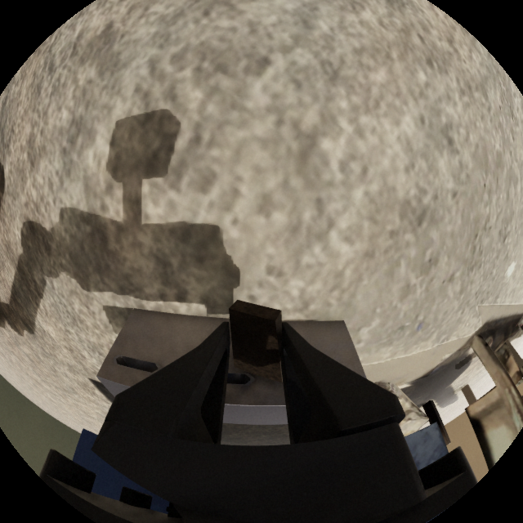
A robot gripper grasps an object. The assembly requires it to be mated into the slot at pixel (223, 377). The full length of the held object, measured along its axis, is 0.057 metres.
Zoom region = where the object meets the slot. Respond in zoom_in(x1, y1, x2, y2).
zoom_in(170, 270, 340, 440)
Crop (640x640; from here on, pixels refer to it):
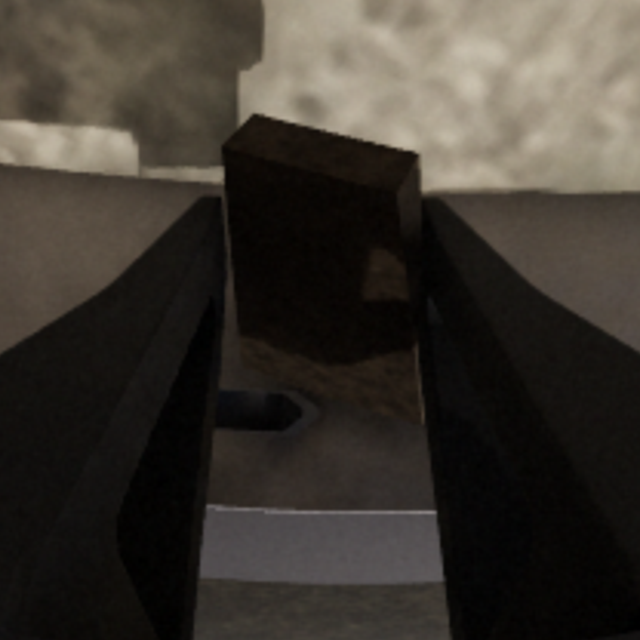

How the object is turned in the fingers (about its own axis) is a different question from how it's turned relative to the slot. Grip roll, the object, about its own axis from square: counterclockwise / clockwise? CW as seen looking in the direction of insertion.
Clockwise

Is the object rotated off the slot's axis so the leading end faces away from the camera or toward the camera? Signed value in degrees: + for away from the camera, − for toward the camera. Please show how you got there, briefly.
If it were straight, the object would be seen about 30° from end-on
It's seen about 34° from end-on
Its back end leans 34 - 30 = 4° away from the camera, so its leading end points toward the camera
=> -4

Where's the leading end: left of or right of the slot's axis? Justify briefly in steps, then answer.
Leading end at (330, 395), slot at (200, 407)
Gap along the axis ≈ 5.0 mm
Pushed straight in, it lands at (328, 409)
Its miss has a component of 128.9 px right
Scale that way ≈ 5.64 px/mm
Offset = 128.9 / 5.64 = 22.9 mm
=> Right

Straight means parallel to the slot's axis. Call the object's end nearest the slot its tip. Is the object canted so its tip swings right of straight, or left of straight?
Right

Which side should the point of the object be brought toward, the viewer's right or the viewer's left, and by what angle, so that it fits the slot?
The viewer's left, 4°

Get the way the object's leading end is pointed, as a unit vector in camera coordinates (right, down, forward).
[0.00, 0.90, 0.44]

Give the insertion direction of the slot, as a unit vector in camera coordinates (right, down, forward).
[-0.07, 0.87, 0.49]

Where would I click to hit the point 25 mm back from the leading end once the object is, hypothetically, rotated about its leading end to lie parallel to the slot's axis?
(339, 315)
